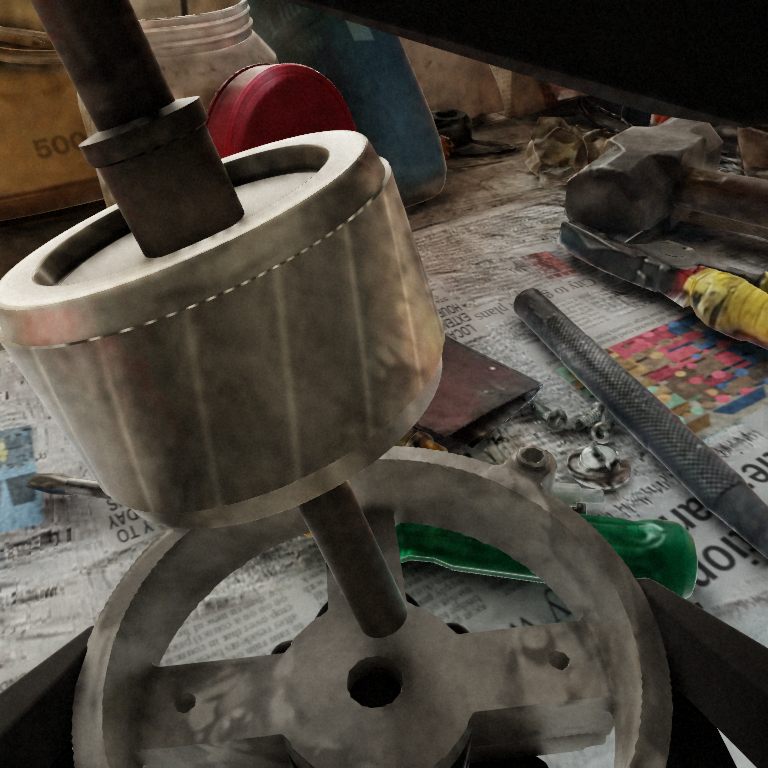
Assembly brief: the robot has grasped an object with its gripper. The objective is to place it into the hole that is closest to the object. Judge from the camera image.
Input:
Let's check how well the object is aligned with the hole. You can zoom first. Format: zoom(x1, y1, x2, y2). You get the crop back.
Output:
zoom(250, 480, 530, 760)
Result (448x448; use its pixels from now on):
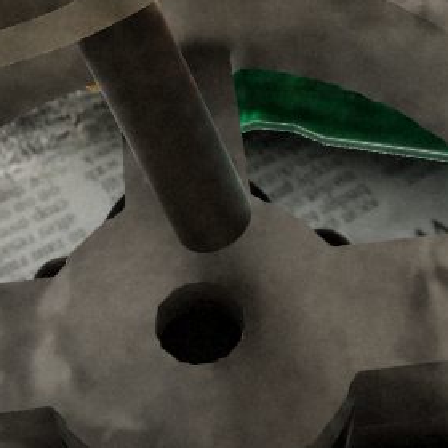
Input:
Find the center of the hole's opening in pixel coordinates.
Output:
(199,321)
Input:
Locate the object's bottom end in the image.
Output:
(213,218)
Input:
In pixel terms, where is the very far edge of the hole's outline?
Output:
(197,282)
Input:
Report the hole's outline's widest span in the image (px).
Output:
88 px
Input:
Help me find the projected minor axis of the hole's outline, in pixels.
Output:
79 px
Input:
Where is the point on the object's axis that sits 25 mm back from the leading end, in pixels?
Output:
(120,28)
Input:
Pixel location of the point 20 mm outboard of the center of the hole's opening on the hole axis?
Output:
(189,184)
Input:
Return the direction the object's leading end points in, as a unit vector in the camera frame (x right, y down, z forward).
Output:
[0.32, 0.81, 0.49]
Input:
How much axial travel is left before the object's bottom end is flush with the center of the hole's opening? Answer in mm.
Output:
5 mm
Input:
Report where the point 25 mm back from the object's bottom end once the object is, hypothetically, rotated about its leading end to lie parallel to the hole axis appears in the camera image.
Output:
(202,33)
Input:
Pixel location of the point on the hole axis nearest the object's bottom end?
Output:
(197,293)
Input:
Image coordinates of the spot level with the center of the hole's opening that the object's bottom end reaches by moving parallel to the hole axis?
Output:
(215,247)
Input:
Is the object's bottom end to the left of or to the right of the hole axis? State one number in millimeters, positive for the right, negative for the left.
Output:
2
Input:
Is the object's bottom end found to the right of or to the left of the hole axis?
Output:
right
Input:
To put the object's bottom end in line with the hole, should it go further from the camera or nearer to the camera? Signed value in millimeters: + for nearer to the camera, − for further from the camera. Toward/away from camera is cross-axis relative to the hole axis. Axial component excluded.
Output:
8
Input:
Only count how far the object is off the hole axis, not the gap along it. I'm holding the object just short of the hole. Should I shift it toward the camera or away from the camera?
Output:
I should shift it toward the camera.
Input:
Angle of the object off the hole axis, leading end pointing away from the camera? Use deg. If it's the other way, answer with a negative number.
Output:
-5.7
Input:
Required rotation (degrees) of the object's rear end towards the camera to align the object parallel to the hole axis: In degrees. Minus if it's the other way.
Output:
5.7
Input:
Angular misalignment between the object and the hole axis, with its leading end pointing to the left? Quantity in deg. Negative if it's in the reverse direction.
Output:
-16.4
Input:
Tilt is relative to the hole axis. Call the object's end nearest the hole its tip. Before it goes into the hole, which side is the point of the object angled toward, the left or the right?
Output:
It's angled toward the right.
